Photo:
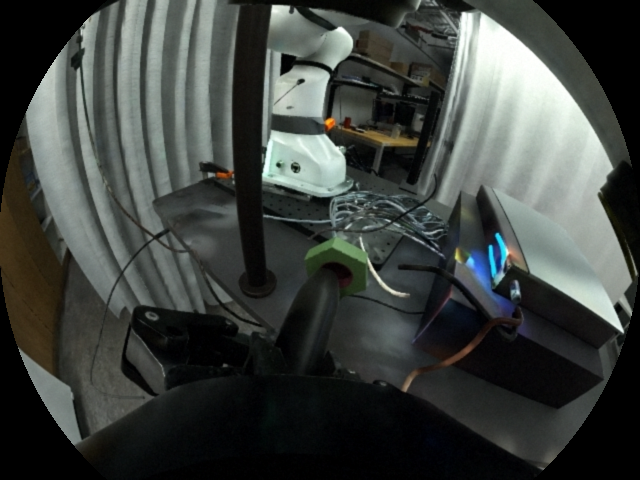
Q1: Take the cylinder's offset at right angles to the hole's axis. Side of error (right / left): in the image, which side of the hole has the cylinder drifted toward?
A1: Left

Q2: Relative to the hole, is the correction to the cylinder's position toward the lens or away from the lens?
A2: Toward the lens

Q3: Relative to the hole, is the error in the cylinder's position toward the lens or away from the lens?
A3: Away from the lens

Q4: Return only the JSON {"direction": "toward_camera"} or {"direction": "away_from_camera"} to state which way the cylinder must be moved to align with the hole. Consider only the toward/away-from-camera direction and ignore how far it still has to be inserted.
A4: {"direction": "toward_camera"}
